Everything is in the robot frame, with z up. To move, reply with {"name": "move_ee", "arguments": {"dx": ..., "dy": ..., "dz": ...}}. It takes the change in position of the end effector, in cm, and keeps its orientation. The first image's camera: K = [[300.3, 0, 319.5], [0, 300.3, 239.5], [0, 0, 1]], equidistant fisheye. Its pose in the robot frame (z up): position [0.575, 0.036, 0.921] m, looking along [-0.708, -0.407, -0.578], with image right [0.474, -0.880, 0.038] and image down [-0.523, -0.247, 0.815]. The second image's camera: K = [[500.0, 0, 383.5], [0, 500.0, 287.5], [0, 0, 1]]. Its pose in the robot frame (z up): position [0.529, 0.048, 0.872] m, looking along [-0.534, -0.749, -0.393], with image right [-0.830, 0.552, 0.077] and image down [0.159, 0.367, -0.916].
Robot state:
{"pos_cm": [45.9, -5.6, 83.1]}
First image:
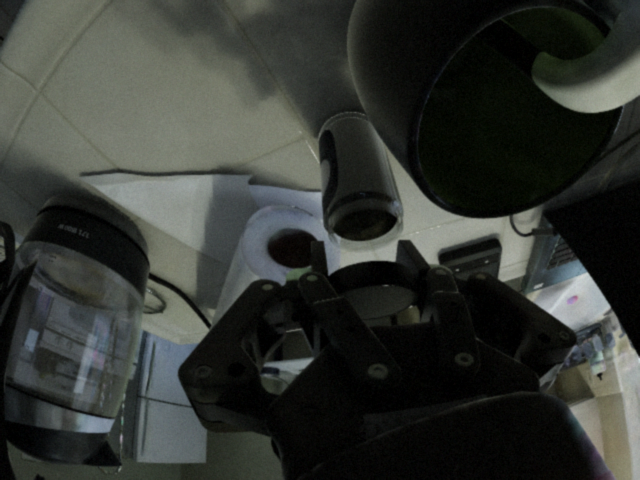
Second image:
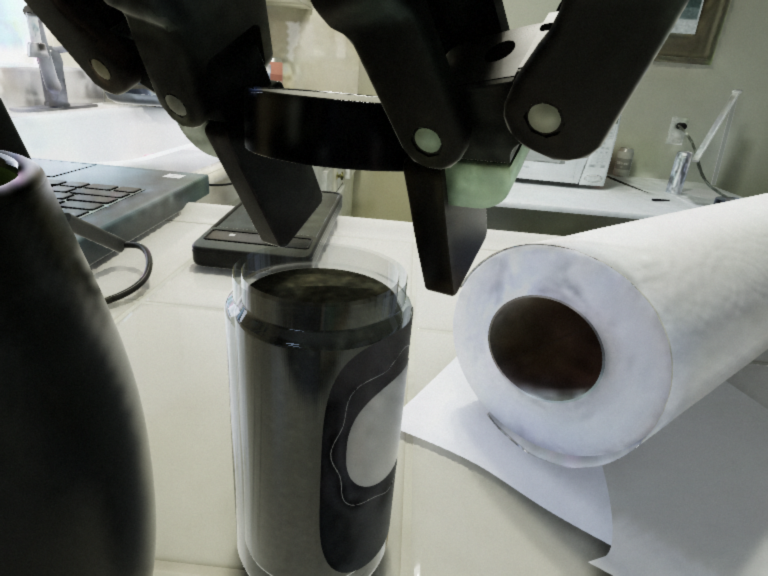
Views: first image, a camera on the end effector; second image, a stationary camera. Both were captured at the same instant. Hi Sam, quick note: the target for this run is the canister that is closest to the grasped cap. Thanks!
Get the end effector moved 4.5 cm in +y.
{"name": "move_ee", "arguments": {"dx": 0.0, "dy": 4.5, "dz": 0.0}}
